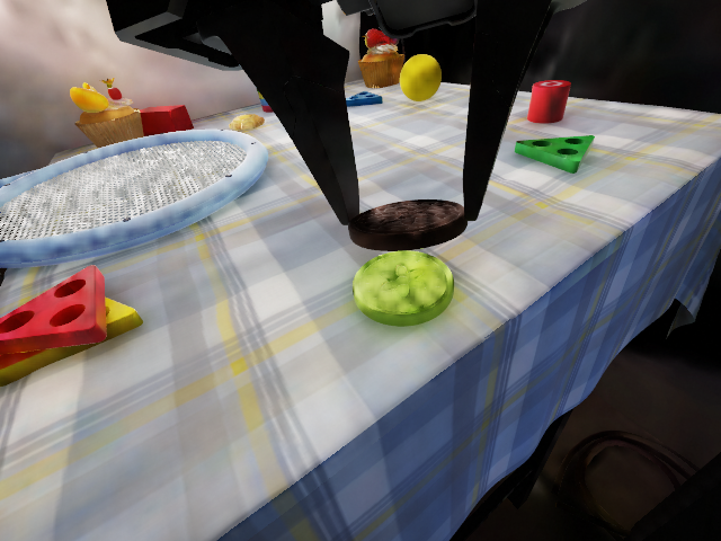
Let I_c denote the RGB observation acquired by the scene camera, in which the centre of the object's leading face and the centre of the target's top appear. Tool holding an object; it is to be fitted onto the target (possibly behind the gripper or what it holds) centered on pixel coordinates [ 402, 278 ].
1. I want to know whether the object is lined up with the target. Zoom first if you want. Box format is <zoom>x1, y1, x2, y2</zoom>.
<zoom>320, 160, 510, 350</zoom>
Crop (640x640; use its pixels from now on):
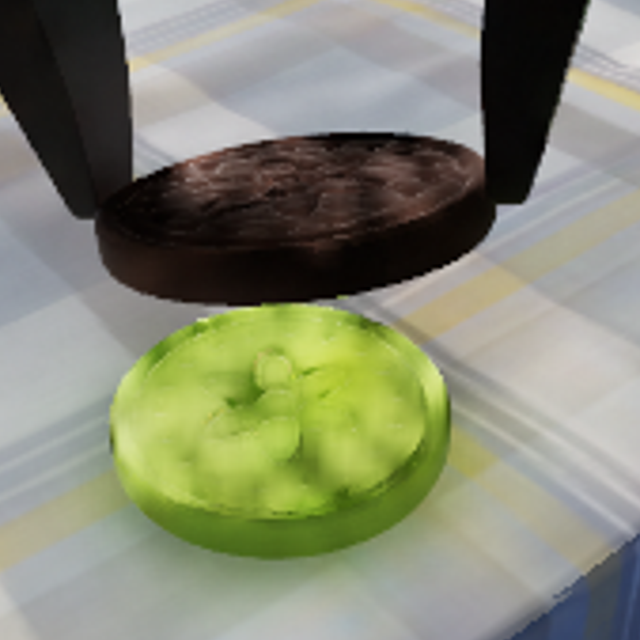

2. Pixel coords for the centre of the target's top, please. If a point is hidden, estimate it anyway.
[276, 399]

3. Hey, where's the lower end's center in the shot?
[291, 238]

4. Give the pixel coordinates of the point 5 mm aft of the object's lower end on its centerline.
[286, 195]

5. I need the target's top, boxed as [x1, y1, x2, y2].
[108, 300, 451, 524]

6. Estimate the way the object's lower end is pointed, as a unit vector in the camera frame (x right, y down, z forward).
[0.17, 0.89, 0.43]

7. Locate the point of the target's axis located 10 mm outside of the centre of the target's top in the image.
[273, 337]

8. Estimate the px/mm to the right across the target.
7.8

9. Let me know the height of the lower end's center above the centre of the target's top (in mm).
25.8 mm

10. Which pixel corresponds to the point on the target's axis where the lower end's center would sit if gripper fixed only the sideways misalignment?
[267, 226]

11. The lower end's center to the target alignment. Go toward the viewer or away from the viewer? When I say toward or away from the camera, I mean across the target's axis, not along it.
away

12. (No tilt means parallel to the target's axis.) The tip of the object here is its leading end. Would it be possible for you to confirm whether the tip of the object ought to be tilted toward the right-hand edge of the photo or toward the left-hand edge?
It ought to be tilted toward the left-hand edge.

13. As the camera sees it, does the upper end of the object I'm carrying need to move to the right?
Yes

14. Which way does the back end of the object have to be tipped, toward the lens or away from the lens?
Toward the lens

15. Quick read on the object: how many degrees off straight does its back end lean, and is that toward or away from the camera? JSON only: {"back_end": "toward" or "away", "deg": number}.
{"back_end": "away", "deg": 12}
